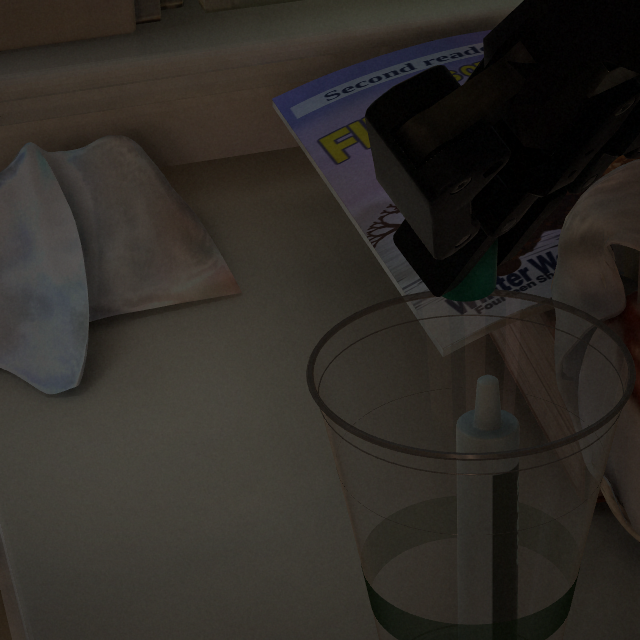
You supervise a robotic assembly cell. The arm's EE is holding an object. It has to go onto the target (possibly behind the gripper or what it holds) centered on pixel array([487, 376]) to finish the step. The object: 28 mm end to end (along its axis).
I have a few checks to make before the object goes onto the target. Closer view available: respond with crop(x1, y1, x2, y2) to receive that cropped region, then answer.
crop(390, 260, 570, 440)
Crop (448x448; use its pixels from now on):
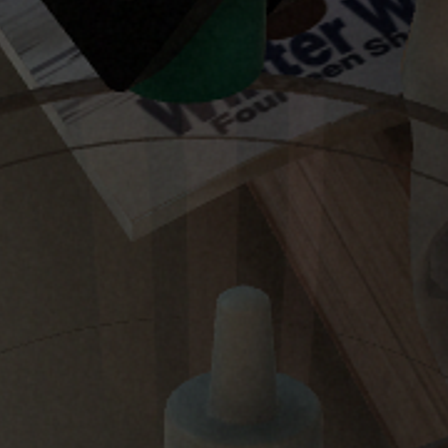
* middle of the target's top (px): [243, 289]
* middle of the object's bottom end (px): [187, 69]
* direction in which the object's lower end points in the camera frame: [0.06, 0.88, 0.47]
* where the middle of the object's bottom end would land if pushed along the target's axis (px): [188, 266]
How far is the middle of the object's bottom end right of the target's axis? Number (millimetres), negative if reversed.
-6.3
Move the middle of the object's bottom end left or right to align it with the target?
right
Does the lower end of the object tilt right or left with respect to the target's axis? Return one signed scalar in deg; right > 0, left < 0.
1
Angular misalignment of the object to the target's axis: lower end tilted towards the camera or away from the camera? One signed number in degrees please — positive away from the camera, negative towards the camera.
-1
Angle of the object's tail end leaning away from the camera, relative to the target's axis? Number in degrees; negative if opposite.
1
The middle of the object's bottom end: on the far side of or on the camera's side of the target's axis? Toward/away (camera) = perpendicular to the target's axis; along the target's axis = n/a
far side
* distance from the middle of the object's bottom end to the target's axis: 8.1 mm
